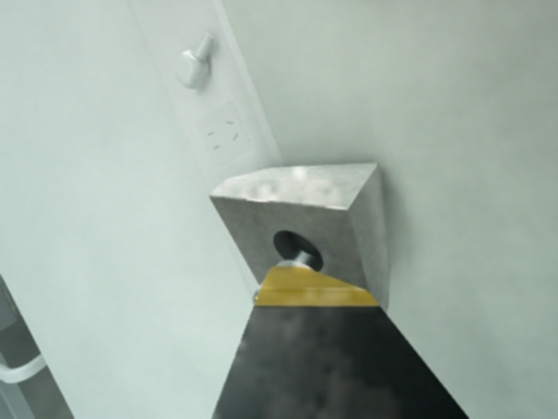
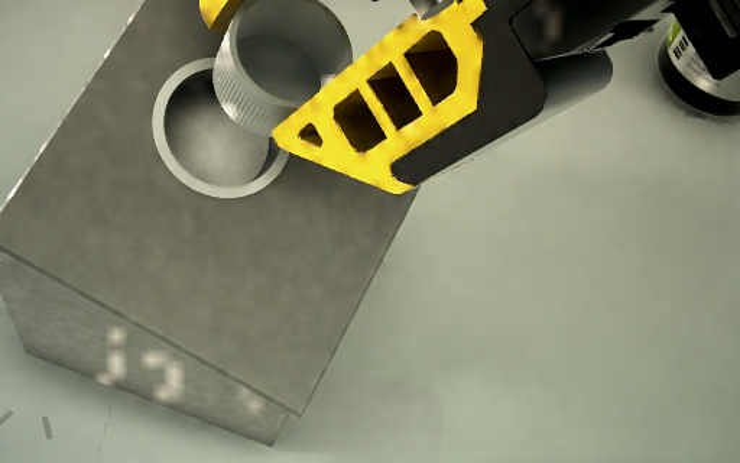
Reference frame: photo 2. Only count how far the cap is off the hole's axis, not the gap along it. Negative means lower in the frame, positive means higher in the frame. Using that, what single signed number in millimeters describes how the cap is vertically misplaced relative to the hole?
+7.7 mm
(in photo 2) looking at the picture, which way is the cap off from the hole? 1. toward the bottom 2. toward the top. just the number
2
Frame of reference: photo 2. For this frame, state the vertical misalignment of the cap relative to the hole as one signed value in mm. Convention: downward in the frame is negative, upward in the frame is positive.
+7.7 mm
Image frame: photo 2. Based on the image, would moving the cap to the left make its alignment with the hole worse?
No
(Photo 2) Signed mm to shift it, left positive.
6.9 mm
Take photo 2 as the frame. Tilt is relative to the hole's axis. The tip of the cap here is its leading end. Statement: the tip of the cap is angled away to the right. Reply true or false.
true
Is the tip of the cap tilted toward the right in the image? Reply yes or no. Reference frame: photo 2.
yes
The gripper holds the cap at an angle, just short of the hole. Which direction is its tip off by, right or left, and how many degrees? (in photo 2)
Right, 3.3 degrees
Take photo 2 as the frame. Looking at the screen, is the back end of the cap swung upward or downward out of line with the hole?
upward
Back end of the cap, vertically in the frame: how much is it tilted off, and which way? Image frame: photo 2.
7.8°, up
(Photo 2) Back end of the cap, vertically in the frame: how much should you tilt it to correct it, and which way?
7.8°, down
